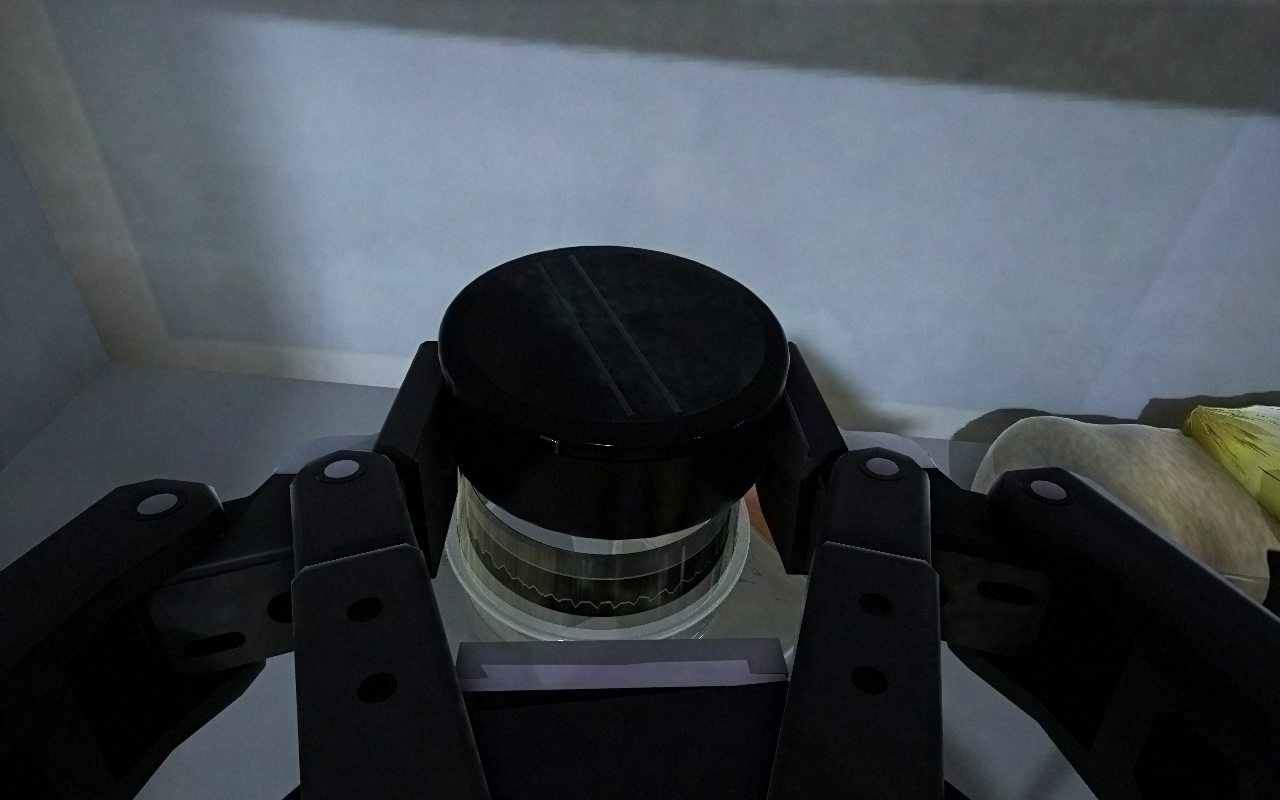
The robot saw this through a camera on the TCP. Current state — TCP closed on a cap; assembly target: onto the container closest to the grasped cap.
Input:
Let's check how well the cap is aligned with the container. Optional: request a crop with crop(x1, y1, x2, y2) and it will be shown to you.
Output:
crop(290, 160, 870, 740)
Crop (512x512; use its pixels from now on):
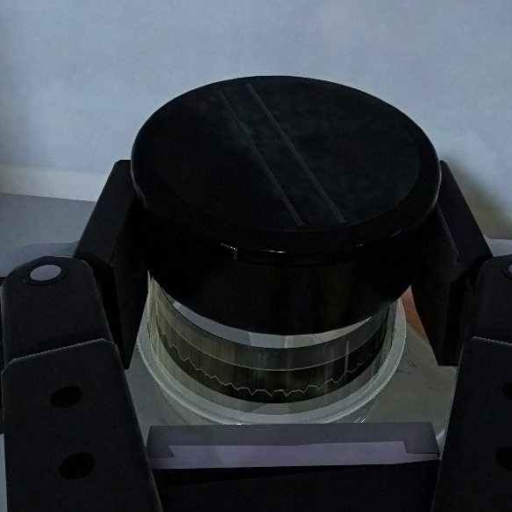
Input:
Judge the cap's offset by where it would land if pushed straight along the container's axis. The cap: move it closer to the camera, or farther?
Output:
Closer
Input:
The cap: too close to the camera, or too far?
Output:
Too far
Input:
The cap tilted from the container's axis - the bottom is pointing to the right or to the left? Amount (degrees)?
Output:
0 deg
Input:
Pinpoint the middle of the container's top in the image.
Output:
[276, 254]
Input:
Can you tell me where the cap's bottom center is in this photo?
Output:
[283, 228]
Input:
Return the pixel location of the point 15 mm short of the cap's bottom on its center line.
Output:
[287, 166]
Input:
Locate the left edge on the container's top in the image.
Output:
[148, 246]
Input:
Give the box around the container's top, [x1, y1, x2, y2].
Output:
[147, 179, 402, 355]
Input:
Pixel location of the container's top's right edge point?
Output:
[402, 262]
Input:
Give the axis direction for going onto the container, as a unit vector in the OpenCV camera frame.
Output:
[-0.08, 0.77, 0.63]
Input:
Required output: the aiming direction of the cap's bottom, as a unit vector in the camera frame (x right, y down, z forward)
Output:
[-0.07, 0.77, 0.63]
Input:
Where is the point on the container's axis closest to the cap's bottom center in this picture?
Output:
[277, 242]
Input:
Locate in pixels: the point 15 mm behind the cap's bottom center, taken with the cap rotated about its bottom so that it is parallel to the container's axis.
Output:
[287, 166]
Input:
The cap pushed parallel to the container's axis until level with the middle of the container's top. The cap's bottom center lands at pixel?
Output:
[282, 240]
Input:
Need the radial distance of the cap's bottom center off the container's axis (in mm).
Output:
4.2 mm
